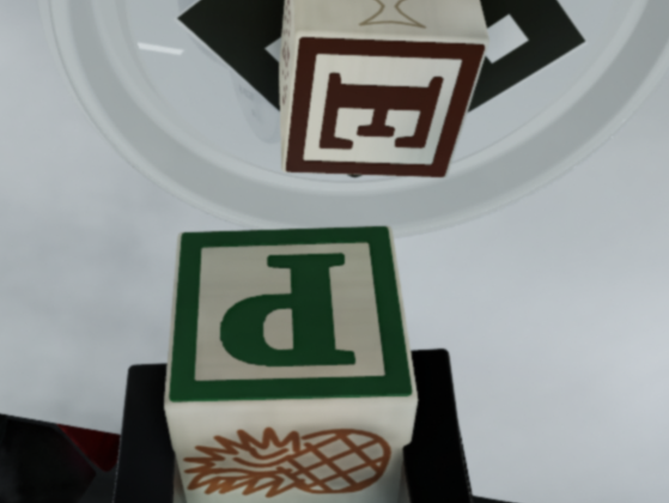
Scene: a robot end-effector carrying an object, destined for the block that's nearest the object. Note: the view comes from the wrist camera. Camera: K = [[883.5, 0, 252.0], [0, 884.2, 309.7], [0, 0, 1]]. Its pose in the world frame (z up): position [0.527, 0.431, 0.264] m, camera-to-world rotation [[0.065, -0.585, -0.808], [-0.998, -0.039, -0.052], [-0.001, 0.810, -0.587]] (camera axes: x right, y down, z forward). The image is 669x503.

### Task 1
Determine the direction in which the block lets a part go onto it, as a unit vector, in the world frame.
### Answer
[0.00, 0.00, -1.00]

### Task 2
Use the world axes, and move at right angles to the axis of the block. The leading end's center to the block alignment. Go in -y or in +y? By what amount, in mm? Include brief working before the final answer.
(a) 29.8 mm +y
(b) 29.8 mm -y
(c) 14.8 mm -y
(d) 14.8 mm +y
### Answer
Move right ≈ 16.3 mm, along [0.19, -0.98, 0.00]
Move away from the camera ≈ -6.1 mm, along [-0.98, -0.19, 0.00]
y: 16.3 × -0.98 + -6.1 × -0.19 = -14.8 mm
Answer: c

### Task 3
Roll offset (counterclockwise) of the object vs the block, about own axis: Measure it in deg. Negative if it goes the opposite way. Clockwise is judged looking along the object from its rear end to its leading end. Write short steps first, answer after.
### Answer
Across its leading end, its midline runs from x=187, y=300 to x=384, y=294
Matched to the block, that would run from x=186, y=294 to x=383, y=300
So it's rolled about 5° counterclockwise
Answer: 5

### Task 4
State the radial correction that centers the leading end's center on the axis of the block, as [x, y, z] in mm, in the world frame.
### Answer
[9.0, -14.9, 0.0]

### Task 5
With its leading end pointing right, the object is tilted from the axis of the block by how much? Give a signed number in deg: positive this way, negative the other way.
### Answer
-1

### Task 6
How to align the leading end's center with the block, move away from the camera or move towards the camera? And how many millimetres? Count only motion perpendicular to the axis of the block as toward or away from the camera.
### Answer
Towards, 6.1 mm

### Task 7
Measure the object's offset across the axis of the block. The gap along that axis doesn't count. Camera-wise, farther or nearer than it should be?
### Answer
Farther

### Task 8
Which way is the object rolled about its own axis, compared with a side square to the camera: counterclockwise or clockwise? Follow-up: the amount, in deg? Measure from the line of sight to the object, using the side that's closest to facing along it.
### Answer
0°

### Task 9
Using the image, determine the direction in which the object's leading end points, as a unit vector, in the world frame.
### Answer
[-0.09, 0.00, -1.00]

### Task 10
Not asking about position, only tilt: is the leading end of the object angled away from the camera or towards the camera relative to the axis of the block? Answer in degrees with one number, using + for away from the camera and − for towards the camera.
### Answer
5

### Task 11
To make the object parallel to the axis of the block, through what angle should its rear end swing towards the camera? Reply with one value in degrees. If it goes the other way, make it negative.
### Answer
-5

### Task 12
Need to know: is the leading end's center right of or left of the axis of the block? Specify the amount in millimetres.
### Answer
Left, 16.3 mm

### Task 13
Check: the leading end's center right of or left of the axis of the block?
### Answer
Left
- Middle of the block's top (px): x=378, y=113
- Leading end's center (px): x=285, y=297
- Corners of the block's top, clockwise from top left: x=294, y=33, x=493, y=41, x=448, y=181, x=280, y=175
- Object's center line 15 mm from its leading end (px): x=288, y=378
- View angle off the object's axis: 48°
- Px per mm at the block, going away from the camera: 4.7
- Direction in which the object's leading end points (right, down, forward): [0.00, -0.75, 0.66]
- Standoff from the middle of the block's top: 31.3 mm
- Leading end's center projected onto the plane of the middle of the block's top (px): x=281, y=150
